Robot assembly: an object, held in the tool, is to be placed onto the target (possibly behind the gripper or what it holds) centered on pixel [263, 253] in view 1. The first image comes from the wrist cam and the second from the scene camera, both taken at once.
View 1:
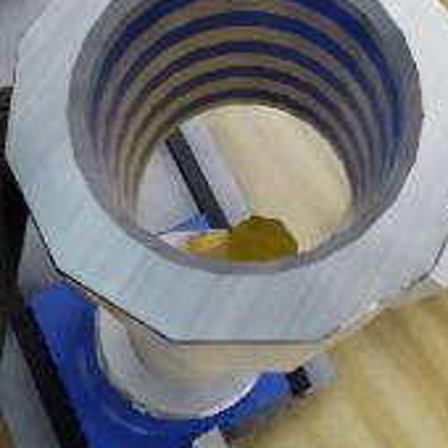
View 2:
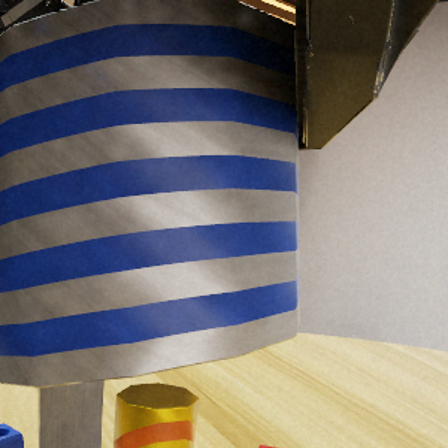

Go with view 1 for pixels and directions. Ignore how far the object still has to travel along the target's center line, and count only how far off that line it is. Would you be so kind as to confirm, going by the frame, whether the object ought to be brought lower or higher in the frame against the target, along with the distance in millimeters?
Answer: Lower, 5 mm

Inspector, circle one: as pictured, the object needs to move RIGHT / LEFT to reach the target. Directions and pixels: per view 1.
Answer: Right

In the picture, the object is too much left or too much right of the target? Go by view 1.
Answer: Too much left

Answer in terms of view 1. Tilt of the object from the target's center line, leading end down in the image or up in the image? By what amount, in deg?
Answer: up, 1°

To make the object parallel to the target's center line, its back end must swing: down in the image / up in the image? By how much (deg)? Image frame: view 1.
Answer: up, 1°

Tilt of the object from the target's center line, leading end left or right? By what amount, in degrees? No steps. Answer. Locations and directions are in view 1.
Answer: right, 13°

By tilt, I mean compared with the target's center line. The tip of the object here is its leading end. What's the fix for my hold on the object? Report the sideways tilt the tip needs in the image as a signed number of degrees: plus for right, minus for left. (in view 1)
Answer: -13°
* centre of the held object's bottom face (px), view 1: (245, 206)
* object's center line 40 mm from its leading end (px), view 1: (245, 109)
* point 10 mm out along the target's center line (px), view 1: (279, 238)
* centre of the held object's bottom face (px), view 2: (145, 339)
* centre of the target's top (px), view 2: (158, 394)
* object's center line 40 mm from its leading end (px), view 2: (130, 81)
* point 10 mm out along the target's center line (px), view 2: (165, 327)
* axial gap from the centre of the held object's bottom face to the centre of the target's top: 7 mm
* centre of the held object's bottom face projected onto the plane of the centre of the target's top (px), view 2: (140, 381)
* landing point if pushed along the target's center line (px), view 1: (235, 217)

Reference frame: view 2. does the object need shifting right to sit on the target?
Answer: yes

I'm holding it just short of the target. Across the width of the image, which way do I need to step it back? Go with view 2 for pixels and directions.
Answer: To the right.
